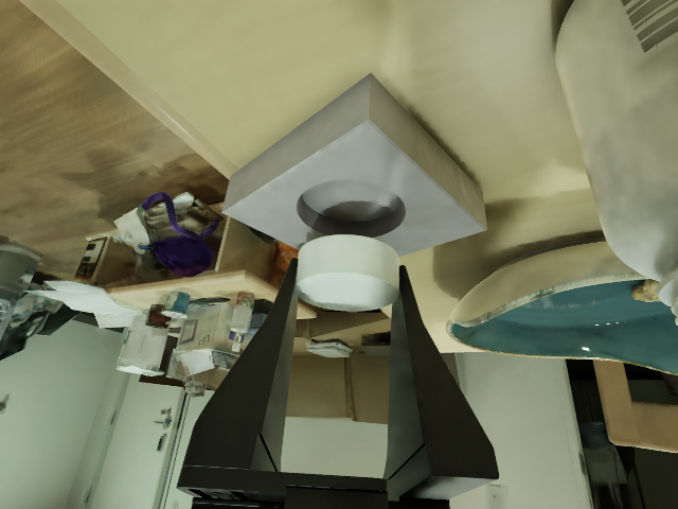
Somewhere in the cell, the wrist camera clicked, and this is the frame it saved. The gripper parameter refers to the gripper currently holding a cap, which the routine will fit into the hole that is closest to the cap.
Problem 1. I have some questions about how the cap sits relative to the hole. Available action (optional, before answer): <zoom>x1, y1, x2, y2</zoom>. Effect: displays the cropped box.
<zoom>260, 150, 450, 340</zoom>
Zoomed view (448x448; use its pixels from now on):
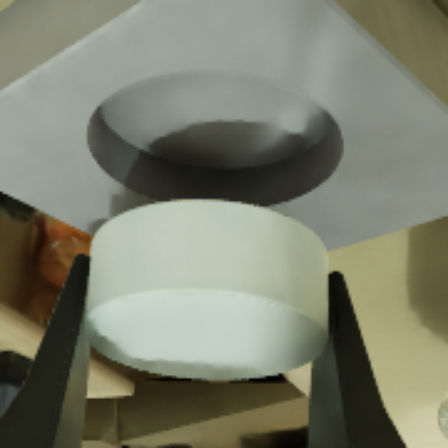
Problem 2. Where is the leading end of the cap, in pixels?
(208, 257)
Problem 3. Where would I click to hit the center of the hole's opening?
(213, 149)
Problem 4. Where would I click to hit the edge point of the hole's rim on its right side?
(341, 157)
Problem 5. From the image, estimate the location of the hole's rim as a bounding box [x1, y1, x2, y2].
[87, 70, 342, 210]
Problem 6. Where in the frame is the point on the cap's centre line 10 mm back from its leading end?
(206, 306)
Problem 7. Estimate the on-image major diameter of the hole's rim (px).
256
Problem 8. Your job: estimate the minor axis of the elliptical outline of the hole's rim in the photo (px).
139
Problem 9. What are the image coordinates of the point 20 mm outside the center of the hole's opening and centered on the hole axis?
(207, 248)
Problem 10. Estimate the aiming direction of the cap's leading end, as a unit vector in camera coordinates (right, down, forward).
[0.06, -0.89, 0.45]
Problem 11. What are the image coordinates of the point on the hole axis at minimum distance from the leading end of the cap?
(209, 225)
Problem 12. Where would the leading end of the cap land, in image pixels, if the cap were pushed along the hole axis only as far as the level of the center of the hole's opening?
(213, 186)
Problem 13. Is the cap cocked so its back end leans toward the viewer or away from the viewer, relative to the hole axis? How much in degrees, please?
1 deg toward
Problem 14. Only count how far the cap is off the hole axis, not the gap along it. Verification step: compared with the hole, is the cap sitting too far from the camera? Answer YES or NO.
YES
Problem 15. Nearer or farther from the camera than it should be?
farther
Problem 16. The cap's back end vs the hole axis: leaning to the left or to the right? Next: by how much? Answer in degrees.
1 deg right
